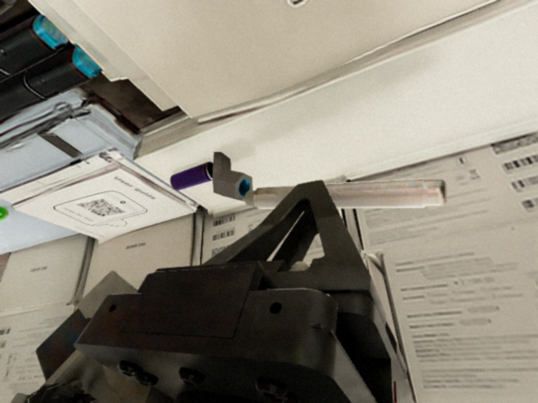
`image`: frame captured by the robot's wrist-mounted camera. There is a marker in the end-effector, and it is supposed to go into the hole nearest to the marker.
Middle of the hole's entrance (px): (244, 187)
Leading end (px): (242, 198)
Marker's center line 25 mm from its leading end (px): (277, 197)
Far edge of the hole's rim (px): (249, 188)
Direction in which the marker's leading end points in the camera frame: [-0.82, 0.02, 0.57]
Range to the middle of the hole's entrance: 18.8 cm
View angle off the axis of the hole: 52°
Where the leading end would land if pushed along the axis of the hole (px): (239, 197)
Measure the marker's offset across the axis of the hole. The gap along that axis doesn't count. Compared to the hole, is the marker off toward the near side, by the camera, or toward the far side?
Toward the near side, 2 mm.
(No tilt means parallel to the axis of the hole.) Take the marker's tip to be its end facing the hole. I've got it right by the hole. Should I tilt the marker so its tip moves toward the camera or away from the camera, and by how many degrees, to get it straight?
Tip toward the camera, 3°
